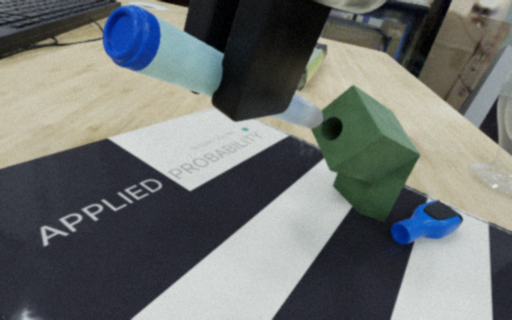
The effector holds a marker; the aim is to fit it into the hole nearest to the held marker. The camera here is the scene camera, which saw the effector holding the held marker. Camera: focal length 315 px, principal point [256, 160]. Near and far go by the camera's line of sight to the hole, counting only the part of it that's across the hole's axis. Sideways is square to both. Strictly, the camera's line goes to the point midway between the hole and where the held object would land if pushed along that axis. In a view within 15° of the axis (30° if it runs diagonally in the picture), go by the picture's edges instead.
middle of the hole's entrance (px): [331, 128]
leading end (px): [322, 121]
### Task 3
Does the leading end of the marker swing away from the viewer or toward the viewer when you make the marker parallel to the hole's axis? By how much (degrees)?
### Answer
toward, 19°
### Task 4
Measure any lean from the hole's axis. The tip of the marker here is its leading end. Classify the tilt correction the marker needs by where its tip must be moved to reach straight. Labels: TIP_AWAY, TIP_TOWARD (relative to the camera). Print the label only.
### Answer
TIP_TOWARD
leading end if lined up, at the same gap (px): [317, 122]
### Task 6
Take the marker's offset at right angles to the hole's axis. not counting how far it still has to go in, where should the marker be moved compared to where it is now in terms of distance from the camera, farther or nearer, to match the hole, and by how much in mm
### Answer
farther, 2.4 mm
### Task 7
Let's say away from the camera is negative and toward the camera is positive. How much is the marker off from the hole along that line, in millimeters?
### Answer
+2.4 mm
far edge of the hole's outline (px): [322, 124]
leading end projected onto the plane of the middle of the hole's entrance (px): [336, 128]
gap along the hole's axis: 11.2 mm
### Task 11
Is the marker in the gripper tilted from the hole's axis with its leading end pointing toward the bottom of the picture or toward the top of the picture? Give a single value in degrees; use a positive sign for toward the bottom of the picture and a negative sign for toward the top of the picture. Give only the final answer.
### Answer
-1
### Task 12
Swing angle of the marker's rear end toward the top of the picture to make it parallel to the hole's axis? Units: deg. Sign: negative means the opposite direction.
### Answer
1
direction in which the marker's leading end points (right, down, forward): [0.50, 0.03, 0.87]
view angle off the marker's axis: 20°
